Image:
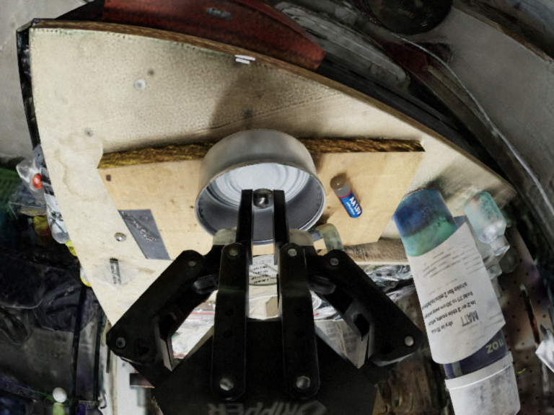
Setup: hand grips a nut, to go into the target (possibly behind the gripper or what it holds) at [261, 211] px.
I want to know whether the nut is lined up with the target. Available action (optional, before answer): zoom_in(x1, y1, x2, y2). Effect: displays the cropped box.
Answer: zoom_in(110, 0, 440, 330)
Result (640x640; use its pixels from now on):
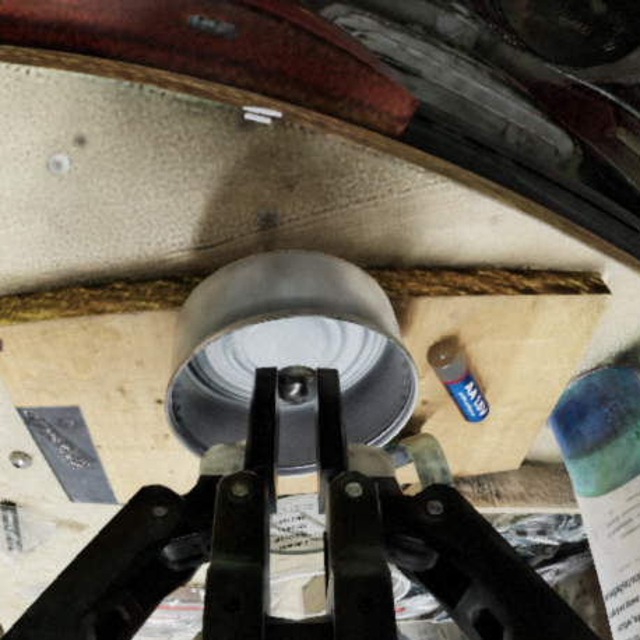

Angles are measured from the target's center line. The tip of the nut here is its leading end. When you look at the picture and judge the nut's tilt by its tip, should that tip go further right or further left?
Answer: The tip should go further left.

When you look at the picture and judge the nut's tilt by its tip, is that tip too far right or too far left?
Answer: The tip is too far right.

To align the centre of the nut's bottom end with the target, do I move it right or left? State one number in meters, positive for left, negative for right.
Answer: 0.0022

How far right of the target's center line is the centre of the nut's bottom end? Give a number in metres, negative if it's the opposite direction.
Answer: 0.0022

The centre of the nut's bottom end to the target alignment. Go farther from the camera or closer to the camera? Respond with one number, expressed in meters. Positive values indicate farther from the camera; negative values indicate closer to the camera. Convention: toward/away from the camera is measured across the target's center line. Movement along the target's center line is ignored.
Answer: 0.0208
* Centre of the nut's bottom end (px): [297, 381]
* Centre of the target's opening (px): [294, 410]
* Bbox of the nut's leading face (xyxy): [271, 364, 322, 397]
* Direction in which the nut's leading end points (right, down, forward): [-0.03, -0.77, 0.64]
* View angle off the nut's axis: 48°
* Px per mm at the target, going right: 3.0
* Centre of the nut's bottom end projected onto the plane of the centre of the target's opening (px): [295, 368]
